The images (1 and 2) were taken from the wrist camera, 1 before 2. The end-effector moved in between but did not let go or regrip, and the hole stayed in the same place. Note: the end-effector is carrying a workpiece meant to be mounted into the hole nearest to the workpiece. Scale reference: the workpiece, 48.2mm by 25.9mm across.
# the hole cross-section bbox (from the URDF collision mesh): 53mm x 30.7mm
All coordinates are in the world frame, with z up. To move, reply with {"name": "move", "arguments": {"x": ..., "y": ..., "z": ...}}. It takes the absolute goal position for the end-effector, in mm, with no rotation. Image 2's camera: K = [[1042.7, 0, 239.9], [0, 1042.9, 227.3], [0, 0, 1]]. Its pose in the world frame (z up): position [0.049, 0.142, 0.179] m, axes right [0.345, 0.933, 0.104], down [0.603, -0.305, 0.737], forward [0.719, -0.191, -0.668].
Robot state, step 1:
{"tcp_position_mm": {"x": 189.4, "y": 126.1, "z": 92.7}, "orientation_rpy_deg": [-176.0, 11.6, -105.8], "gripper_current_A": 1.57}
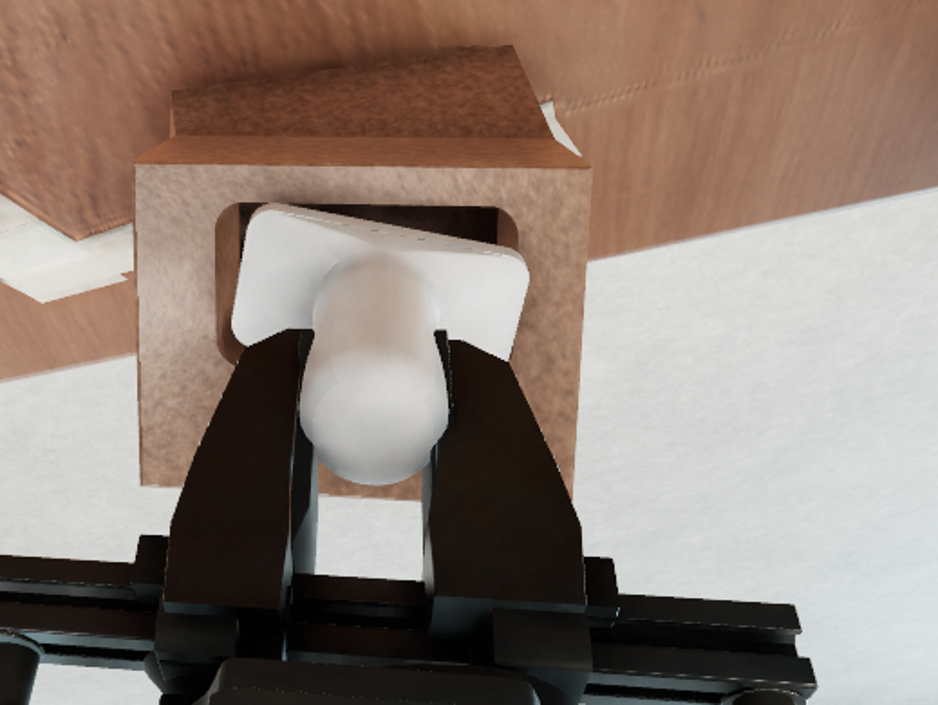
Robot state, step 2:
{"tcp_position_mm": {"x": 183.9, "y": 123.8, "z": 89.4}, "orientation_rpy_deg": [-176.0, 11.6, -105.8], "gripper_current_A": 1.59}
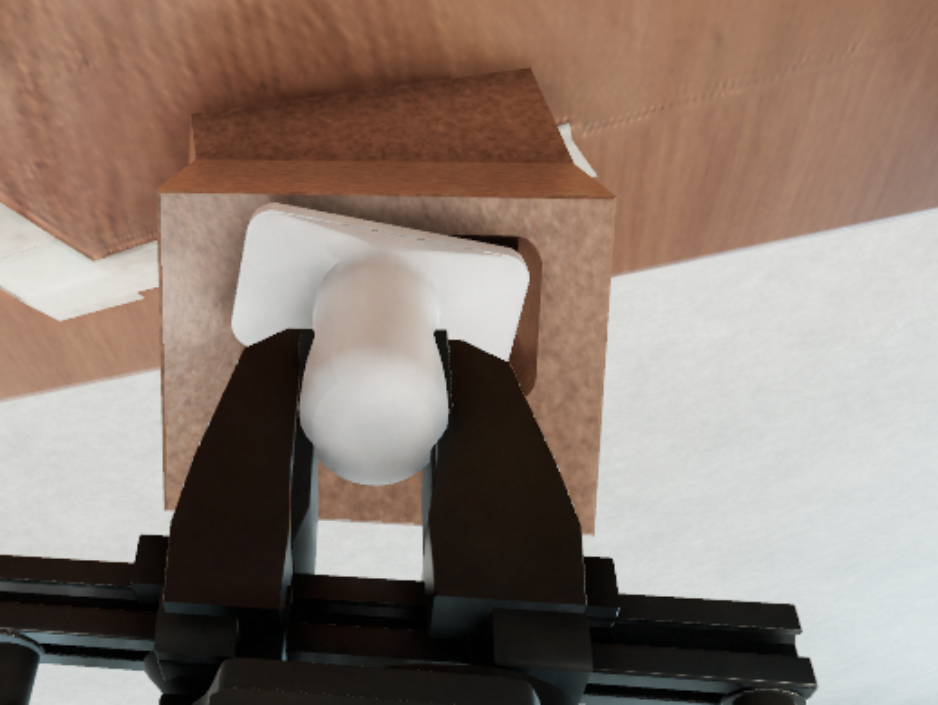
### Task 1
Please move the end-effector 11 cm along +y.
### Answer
{"name": "move", "arguments": {"x": 183.9, "y": 233.8, "z": 89.4}}
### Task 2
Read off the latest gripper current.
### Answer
1.59 A
